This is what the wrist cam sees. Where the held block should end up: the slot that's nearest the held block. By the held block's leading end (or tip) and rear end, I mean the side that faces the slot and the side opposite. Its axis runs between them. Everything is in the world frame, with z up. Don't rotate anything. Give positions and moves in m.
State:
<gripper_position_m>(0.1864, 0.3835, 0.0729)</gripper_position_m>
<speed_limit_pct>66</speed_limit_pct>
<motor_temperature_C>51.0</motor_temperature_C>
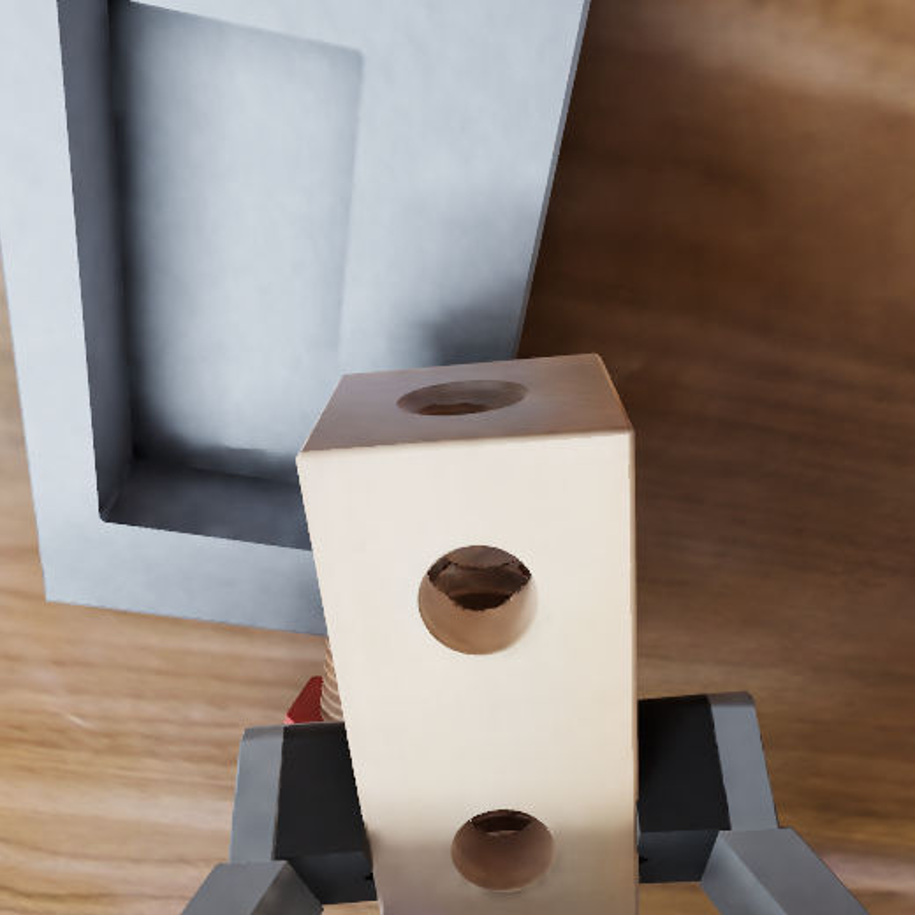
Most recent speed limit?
66%
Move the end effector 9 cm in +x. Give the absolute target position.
(0.2764, 0.3835, 0.0729)
